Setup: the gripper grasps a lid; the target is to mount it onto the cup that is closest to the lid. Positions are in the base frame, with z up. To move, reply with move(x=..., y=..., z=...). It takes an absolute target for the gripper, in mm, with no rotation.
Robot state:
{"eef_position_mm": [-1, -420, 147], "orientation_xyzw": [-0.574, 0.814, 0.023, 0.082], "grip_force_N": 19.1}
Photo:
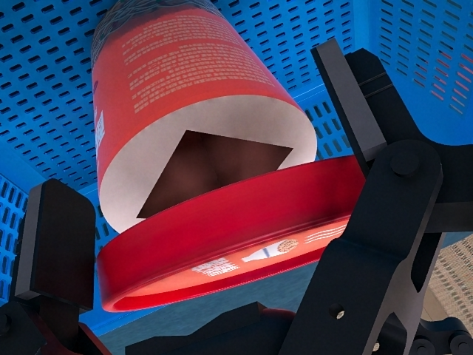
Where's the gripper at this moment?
[-1, -420, 147]

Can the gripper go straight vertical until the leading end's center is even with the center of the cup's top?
move(x=-1, y=-420, z=101)
